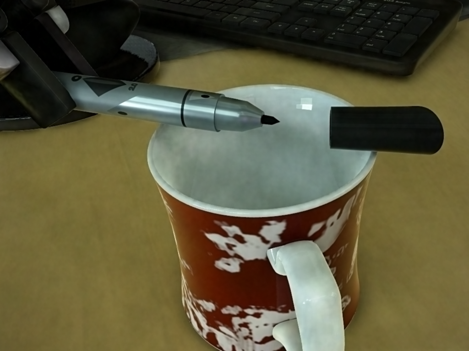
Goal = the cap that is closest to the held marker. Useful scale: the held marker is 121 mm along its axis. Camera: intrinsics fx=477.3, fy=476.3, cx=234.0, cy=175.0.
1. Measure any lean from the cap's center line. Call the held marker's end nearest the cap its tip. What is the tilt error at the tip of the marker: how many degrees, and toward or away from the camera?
7° toward the camera
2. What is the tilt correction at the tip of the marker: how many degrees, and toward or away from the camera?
7° away from the camera
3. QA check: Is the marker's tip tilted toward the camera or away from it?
The tip is tilted 7° toward the camera.
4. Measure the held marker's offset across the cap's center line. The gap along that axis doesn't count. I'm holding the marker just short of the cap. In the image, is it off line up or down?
up
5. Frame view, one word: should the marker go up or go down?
down
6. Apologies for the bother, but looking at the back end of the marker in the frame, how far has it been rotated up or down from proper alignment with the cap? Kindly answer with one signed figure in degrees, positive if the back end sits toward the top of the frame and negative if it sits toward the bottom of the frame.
+8°
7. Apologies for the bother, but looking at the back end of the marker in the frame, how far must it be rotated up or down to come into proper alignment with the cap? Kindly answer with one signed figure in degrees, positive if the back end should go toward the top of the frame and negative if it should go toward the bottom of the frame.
-8°
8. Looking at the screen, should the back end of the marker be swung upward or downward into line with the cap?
downward
